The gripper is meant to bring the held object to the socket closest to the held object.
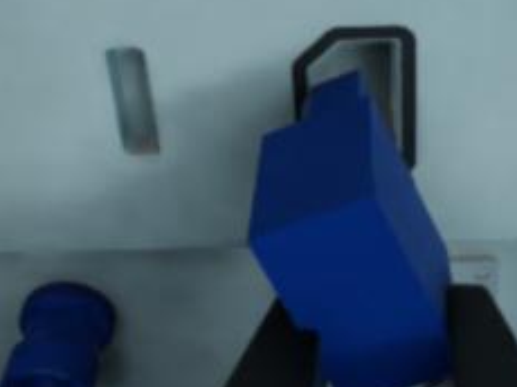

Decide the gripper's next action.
Tilt the held object's rear end 8.0° further from the camera, pivoting on its leading end. Then push it straight in.
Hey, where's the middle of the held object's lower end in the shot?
(355, 138)
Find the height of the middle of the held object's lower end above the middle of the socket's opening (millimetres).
5
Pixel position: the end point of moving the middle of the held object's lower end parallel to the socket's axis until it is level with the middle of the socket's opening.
(354, 107)
